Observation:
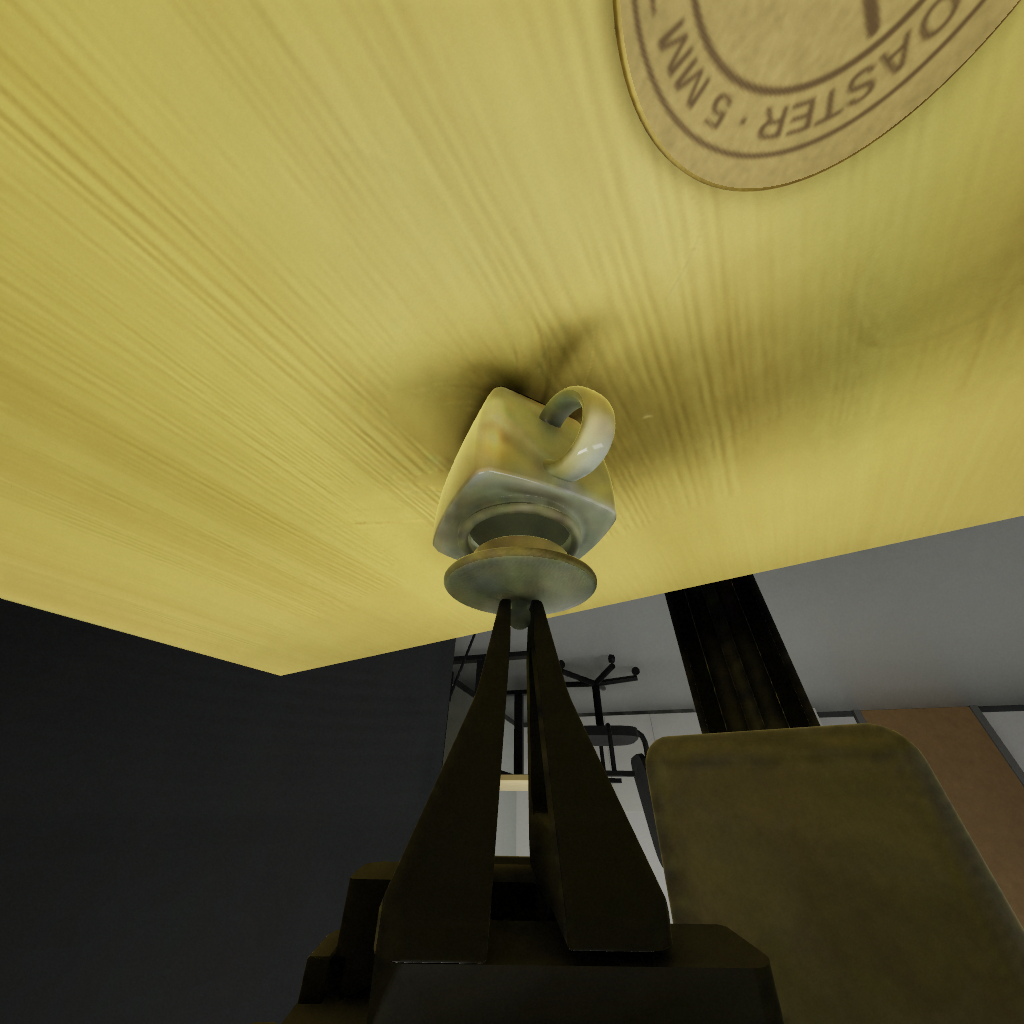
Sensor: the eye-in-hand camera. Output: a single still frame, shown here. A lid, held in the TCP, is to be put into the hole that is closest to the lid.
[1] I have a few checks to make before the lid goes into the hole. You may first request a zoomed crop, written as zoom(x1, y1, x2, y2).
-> zoom(430, 480, 610, 660)
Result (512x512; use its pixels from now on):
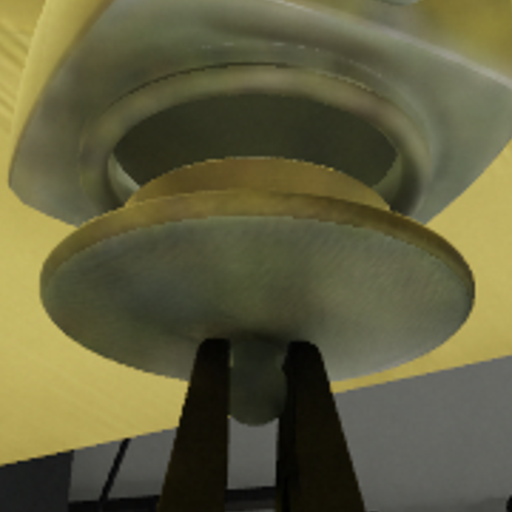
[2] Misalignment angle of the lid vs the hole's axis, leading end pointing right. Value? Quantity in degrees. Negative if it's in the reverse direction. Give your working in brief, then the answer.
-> Leading end at (256, 225)
20 mm back along its center line: (255, 369)
If it were straight, that would be at (256, 364)
The difference has a component of 1.4 px left
At about 8.1 px/mm, that's 1.4 / 8.1 = 0.2 mm
Its tail end leans asin(0.2 / 20) = 1° that way, so its leading end points right
=> 1
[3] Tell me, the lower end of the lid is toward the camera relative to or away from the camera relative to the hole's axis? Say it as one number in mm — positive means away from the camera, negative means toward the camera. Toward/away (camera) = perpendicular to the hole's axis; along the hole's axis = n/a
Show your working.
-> Leading end at (256, 225), hole at (253, 189)
Gap along the axis ≈ 4.5 mm
Pushed straight in, it lands at (256, 196)
Its miss has a component of 7.1 px away from the camera
Scale that way ≈ 4.05 px/mm
Offset = 7.1 / 4.05 = 1.8 mm
=> 1.8
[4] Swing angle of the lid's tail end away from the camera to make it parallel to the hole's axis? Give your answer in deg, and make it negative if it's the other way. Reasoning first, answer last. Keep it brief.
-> Leading end at (256, 225)
20 mm back along its center line: (255, 369)
If it were straight, that would be at (256, 364)
The difference has a component of 5.2 px away from the camera
At about 3.45 px/mm, that's 5.2 / 3.45 = 1.5 mm
Its tail end leans asin(1.5 / 20) = 4° that way, so its leading end points toward the camera
=> -4
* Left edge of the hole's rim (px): (103, 189)
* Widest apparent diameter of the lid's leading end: 273 px
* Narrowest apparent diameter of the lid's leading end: 127 px
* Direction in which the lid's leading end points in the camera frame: [0.02, -0.82, 0.57]
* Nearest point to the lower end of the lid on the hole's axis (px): (253, 218)
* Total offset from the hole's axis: 1.8 mm
